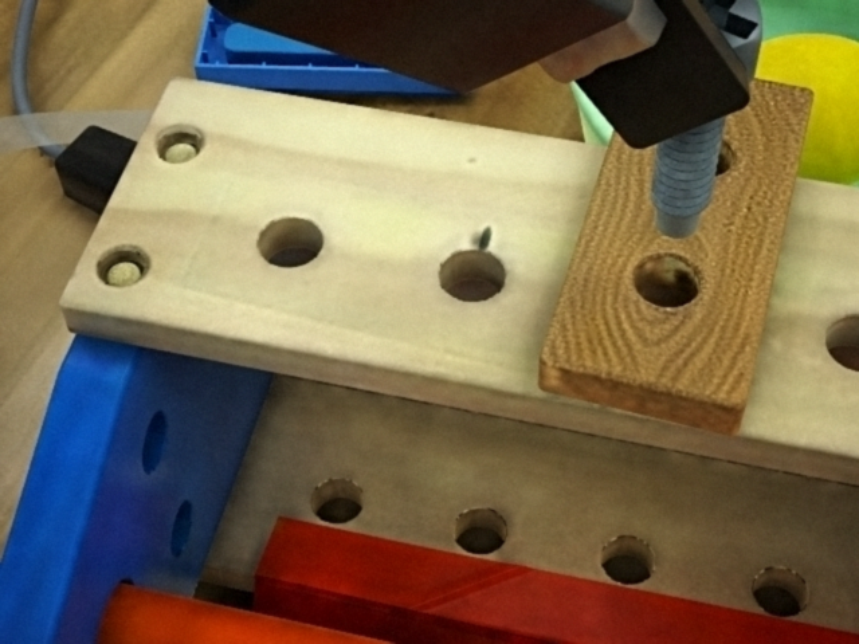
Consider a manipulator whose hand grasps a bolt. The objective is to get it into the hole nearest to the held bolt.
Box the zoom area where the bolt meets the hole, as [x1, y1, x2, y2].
[560, 110, 810, 360]
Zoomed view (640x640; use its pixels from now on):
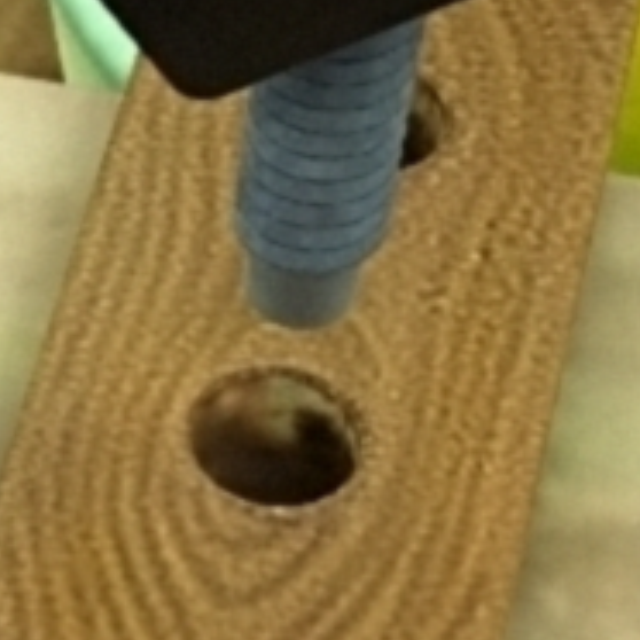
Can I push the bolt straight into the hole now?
Yes. It's lined up and straight, so guide it straight in.
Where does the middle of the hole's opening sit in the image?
(276, 436)
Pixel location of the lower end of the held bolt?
(299, 290)
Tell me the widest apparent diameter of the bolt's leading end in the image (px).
114 px
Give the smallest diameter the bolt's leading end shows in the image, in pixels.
85 px
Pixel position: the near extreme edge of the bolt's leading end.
(292, 332)
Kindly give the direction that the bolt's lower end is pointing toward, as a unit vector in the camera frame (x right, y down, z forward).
[0.03, 0.60, 0.80]
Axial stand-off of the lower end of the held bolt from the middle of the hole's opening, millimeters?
17.4 mm
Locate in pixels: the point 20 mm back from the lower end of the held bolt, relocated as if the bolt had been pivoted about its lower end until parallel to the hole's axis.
(331, 104)
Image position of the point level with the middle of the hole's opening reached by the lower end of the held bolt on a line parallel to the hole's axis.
(274, 436)
